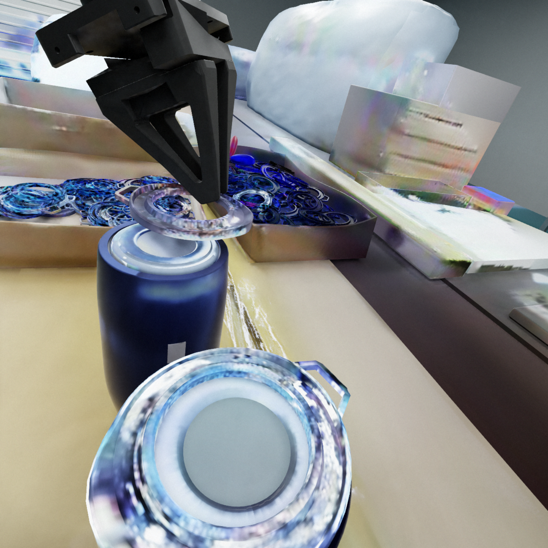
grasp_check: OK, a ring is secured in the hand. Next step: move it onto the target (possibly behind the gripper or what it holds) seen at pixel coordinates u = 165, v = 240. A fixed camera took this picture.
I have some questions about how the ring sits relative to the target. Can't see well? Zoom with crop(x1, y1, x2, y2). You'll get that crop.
crop(80, 140, 290, 350)
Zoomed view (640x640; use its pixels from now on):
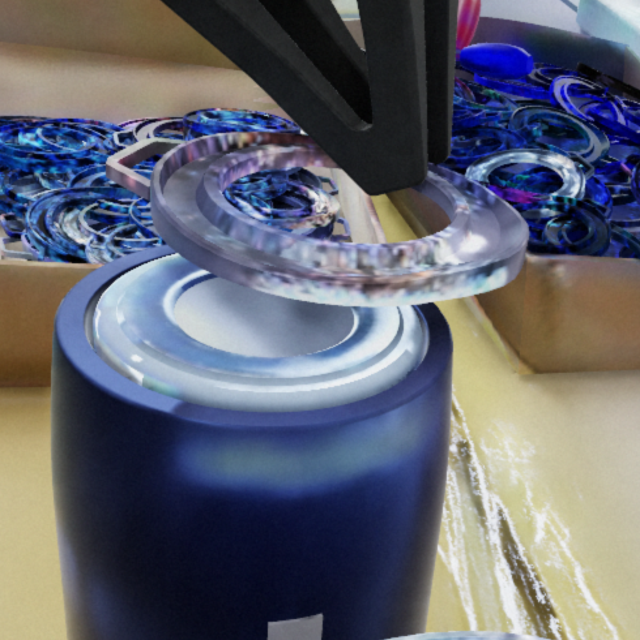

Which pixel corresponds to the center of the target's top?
[260, 307]

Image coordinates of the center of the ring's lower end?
[328, 220]

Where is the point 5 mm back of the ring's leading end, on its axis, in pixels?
[330, 198]

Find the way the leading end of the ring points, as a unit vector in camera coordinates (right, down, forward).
[-0.21, 0.82, 0.53]

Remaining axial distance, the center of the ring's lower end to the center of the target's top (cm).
0.98 cm

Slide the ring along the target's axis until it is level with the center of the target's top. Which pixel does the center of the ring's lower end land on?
[325, 263]

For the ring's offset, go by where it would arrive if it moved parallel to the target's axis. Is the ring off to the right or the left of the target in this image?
The right

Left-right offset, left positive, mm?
-12.0 mm

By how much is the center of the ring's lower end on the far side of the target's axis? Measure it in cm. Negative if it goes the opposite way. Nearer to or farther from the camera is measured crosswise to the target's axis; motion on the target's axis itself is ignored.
2.08

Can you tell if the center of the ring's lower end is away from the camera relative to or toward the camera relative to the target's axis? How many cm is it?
2.08 cm away
